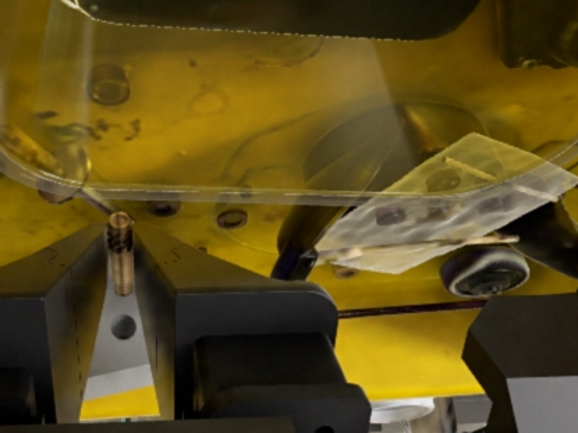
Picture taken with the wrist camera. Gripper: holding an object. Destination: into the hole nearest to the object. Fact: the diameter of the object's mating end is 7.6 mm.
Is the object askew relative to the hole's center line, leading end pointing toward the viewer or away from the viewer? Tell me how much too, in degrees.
Toward, 10.6°

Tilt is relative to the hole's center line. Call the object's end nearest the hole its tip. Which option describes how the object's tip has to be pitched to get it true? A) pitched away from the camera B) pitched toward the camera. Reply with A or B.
A

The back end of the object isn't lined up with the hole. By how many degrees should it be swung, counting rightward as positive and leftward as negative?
+2.2°

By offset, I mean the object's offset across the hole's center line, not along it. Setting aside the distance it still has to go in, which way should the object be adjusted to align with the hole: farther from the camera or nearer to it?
Nearer

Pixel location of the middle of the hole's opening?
(123,327)

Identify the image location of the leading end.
(123,287)

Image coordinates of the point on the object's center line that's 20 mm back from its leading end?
(121,248)

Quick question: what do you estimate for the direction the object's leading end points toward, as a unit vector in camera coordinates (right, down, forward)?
[0.01, 0.72, 0.69]

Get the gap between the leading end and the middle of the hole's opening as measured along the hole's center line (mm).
13 mm

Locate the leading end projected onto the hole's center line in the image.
(123,311)

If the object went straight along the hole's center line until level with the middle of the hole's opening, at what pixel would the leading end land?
(123,304)
